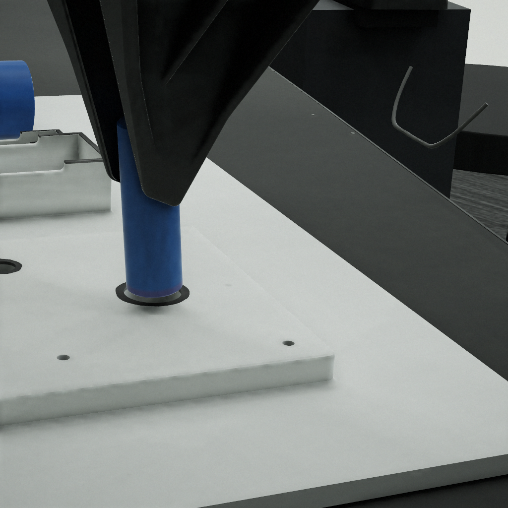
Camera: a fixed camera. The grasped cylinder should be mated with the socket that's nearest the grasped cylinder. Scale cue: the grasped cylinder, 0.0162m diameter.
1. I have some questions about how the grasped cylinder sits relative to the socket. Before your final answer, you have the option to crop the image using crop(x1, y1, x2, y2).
crop(40, 160, 250, 370)
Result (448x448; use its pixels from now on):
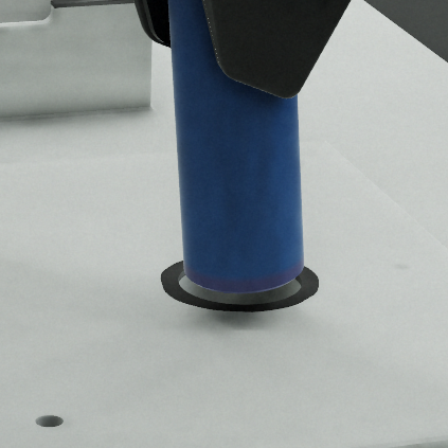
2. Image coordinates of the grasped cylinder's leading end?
(244, 269)
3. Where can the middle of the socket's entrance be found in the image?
(240, 281)
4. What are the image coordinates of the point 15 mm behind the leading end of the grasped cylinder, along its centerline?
(239, 166)
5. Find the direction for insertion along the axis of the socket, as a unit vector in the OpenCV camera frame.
[-0.06, 0.94, 0.34]
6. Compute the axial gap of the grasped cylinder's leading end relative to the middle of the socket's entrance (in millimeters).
5.8
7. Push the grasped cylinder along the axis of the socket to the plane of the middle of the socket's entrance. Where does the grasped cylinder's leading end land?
(243, 309)
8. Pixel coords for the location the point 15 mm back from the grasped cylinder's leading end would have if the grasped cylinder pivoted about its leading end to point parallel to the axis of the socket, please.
(247, 164)
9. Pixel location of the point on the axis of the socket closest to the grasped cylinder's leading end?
(241, 242)
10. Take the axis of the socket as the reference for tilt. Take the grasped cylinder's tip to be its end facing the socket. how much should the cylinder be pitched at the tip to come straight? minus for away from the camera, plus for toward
+3.3°
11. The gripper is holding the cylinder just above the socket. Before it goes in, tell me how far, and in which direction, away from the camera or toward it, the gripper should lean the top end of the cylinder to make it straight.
3.3 degrees, away from the camera
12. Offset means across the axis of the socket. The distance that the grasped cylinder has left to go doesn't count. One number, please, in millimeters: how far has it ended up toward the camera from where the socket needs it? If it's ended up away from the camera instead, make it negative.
+10.2 mm
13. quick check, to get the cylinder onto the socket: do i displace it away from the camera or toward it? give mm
away from the camera, 10.2 mm
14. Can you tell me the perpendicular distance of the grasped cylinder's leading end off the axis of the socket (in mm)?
10.2
